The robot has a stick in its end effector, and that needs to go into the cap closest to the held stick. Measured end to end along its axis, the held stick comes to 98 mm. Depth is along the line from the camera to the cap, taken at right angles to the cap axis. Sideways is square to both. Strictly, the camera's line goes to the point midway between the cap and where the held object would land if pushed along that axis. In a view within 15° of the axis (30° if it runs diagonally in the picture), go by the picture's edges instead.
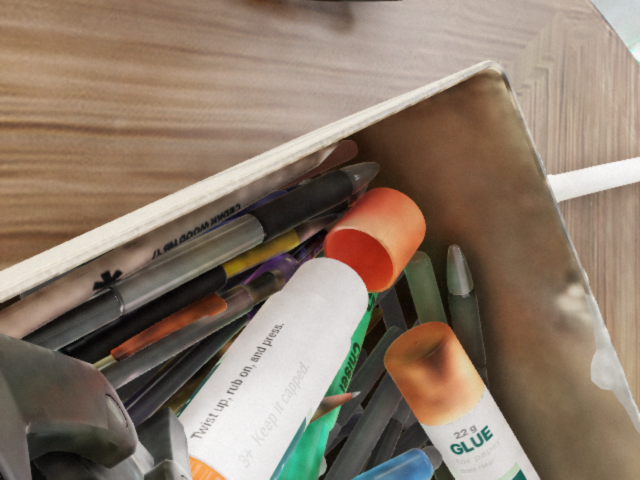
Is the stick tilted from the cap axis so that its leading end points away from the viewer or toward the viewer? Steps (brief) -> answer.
Leading end at (330, 292)
50 mm back along its center line: (255, 403)
If it were straight, that would be at (233, 414)
The difference has a component of 18.4 px toward the viewer
At about 2.05 px/mm, that's 18.4 / 2.05 = 9.0 mm
Its back end leans asin(9.0 / 50) = 10° that way, so its leading end points away from the viewer
Final answer: away
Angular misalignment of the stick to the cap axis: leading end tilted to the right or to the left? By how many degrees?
3° left
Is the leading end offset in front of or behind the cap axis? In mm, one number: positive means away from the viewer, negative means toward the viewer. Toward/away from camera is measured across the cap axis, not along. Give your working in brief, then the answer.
Leading end at (330, 292), cap at (359, 260)
Gap along the axis ≈ 22.4 mm
Pushed straight in, it lands at (364, 249)
Its miss has a component of 11.6 px toward the viewer
Scale that way ≈ 2.19 px/mm
Offset = 11.6 / 2.19 = 5.3 mm
Final answer: -5.3
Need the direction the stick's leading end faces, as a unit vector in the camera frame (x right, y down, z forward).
[0.37, -0.47, 0.80]
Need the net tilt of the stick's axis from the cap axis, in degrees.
11
